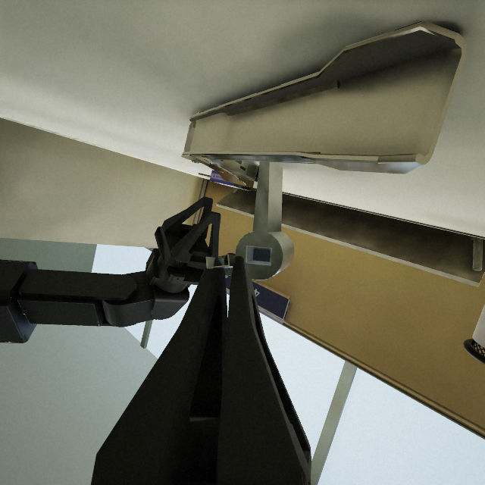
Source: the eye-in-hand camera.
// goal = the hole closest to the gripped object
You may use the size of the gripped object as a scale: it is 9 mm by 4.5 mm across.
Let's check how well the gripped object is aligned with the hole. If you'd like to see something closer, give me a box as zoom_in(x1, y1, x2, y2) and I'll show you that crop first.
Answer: zoom_in(180, 200, 290, 310)
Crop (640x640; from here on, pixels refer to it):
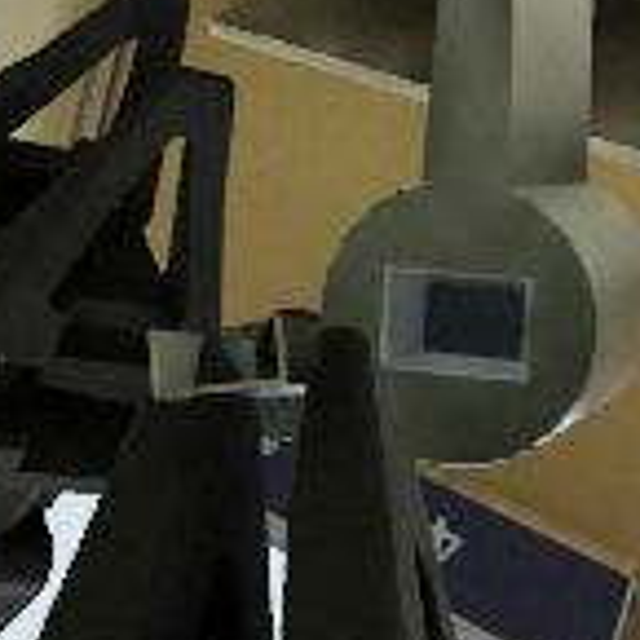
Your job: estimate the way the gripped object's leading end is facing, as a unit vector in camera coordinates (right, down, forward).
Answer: [0.20, 0.08, 0.98]
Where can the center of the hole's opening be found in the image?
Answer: [455, 323]
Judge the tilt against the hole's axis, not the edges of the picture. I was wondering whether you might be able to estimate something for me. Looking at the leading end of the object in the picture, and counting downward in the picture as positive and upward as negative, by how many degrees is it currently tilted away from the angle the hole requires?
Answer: +5°
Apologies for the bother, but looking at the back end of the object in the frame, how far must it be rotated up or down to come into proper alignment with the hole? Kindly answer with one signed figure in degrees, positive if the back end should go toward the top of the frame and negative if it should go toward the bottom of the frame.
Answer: -5°
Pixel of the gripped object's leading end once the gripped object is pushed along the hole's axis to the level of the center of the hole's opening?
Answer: [437, 323]
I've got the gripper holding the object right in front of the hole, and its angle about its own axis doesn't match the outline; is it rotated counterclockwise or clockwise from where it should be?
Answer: It's rotated 11° counterclockwise from where it should be.
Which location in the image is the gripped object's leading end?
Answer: [305, 364]
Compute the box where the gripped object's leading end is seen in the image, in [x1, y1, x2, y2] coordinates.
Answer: [247, 329, 364, 398]
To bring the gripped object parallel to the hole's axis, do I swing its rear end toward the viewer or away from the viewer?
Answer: Away
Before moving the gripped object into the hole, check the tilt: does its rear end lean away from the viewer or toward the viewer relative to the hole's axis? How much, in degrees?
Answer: Toward, 10 degrees
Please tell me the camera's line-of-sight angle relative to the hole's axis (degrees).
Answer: 17 degrees
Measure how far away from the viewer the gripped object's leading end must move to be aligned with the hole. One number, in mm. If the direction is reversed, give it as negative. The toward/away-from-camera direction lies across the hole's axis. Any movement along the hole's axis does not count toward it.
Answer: -2
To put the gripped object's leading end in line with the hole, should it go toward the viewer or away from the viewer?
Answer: Toward
